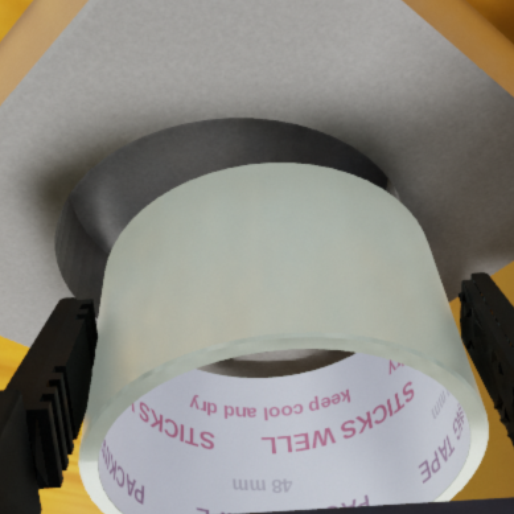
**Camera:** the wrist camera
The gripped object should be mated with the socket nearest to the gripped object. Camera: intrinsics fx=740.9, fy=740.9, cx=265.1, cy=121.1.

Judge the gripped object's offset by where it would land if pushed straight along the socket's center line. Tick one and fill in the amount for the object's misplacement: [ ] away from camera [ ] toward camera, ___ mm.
Away from camera, 9 mm
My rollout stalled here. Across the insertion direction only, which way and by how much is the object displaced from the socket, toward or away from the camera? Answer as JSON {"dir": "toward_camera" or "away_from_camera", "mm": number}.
{"dir": "away_from_camera", "mm": 9}
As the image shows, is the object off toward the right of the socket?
Yes
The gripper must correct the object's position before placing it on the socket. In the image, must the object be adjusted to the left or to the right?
To the left
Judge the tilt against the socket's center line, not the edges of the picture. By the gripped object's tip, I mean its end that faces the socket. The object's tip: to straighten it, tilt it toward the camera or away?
Toward, by 3°.
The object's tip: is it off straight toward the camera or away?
Away, by 3°.
